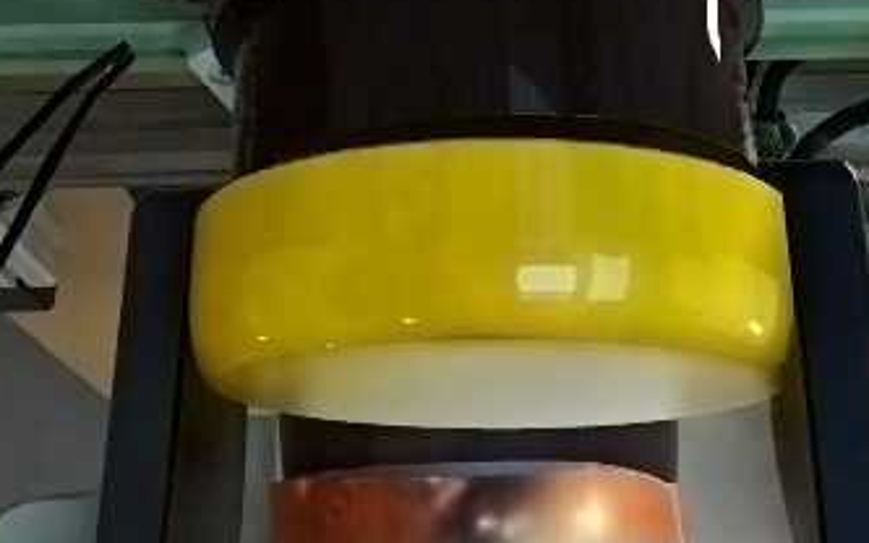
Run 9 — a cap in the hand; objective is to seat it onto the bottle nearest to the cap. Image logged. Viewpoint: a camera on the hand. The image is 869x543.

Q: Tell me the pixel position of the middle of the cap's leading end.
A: [492, 232]
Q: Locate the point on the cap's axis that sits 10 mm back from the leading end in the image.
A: [494, 338]
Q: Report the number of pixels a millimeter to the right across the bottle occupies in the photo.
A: 10.7
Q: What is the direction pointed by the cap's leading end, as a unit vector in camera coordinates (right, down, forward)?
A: [0.01, -0.91, 0.42]
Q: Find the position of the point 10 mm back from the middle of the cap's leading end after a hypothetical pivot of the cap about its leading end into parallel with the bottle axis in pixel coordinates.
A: [497, 338]
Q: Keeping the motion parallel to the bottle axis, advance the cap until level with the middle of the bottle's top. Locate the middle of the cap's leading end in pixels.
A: [492, 219]
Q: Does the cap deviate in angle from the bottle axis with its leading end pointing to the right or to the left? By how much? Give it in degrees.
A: right, 2°
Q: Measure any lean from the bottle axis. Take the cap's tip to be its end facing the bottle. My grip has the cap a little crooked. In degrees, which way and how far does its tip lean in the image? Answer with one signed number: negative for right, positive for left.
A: -2°
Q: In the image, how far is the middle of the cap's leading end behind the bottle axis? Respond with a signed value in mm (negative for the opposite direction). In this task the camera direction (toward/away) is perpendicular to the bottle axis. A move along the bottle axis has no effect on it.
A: 3.9
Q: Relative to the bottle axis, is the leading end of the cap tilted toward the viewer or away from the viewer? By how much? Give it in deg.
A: 0°
